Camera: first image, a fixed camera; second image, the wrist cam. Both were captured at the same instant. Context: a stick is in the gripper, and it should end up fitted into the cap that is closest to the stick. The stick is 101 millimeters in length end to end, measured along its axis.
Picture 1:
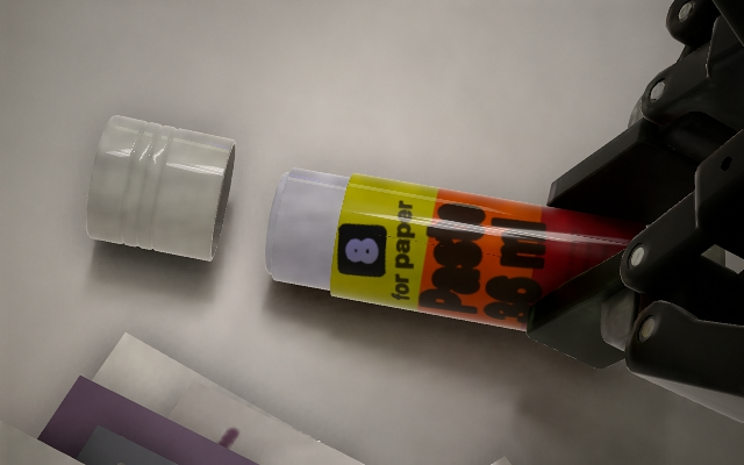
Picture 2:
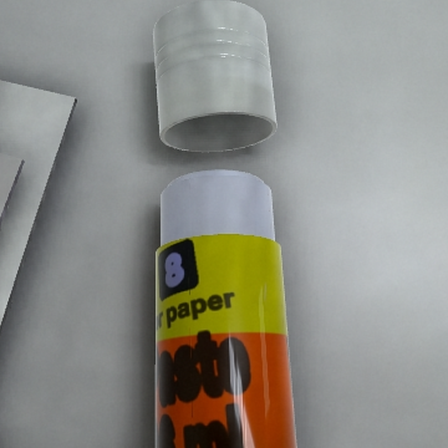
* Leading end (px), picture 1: (276, 222)
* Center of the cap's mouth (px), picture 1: (223, 200)
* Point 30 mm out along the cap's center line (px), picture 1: (349, 226)
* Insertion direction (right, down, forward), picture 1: [-0.98, -0.20, -0.04]
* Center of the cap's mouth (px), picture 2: (218, 134)
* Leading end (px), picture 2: (216, 187)
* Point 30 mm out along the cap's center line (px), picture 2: (229, 255)
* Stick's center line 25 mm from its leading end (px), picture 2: (220, 289)
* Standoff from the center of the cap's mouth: 13.0 mm
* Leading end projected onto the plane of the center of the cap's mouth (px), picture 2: (211, 137)
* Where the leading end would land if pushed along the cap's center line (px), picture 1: (221, 211)
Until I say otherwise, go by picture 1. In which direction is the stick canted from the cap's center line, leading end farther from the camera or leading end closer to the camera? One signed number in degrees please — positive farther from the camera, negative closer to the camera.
7
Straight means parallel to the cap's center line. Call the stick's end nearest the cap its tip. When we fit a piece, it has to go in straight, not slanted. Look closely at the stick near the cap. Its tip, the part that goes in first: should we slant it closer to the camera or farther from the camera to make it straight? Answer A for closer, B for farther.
A
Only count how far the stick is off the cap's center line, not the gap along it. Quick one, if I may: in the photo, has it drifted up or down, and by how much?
Down, 2.6 mm
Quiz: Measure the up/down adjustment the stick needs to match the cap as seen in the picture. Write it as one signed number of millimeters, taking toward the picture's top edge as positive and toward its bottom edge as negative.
+2.6 mm
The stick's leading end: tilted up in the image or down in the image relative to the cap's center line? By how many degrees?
1° down
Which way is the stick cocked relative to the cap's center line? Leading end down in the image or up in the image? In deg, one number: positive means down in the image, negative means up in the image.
1
